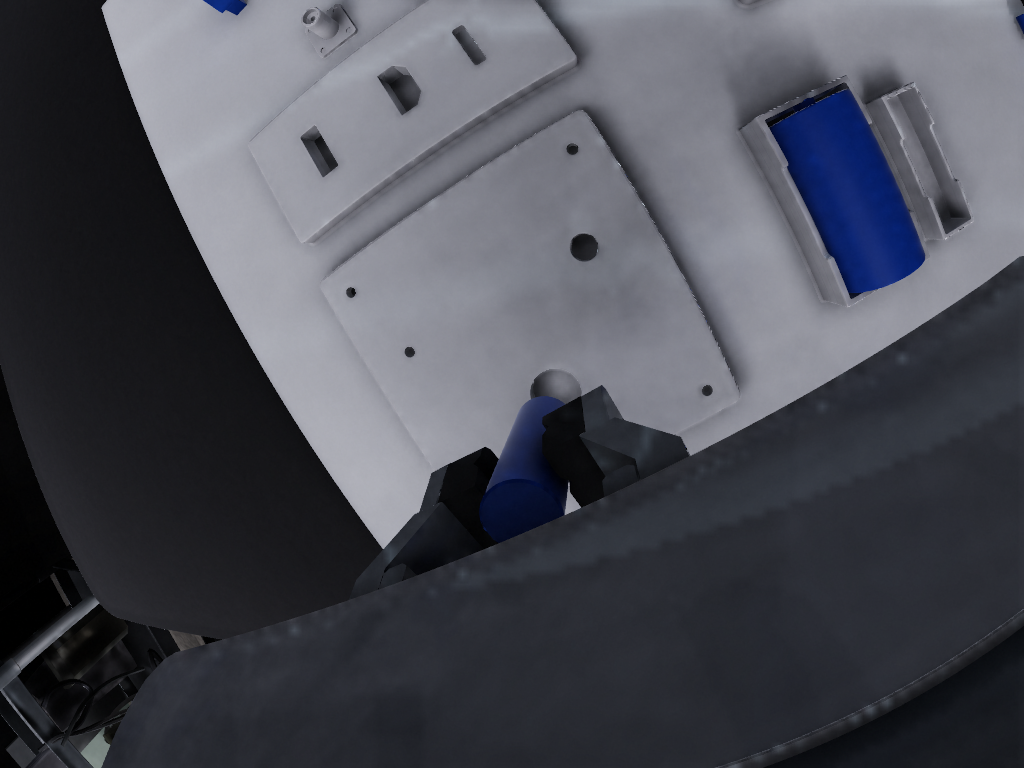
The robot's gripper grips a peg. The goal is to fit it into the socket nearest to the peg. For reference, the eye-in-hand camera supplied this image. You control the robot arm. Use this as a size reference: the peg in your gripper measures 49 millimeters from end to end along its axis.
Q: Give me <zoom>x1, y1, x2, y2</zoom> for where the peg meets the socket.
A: <zoom>440, 350, 700, 610</zoom>
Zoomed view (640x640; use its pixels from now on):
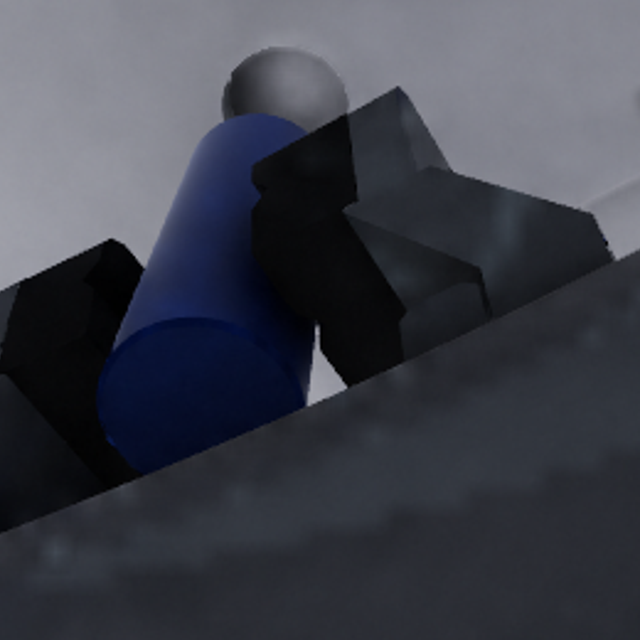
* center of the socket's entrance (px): [285, 107]
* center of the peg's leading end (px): [259, 180]
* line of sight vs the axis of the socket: 17°
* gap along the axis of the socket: 34 mm
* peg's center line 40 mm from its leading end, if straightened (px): [212, 348]

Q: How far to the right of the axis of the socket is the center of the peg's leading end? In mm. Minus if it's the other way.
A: -1

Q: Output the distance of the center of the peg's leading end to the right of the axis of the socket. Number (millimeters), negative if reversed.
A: -1

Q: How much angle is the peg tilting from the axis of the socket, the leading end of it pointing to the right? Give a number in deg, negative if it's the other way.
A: 0

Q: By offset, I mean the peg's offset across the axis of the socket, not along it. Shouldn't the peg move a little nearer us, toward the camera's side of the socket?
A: No

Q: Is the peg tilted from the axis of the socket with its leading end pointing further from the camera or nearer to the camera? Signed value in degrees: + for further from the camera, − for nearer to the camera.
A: -1
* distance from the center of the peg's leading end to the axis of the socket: 2 mm
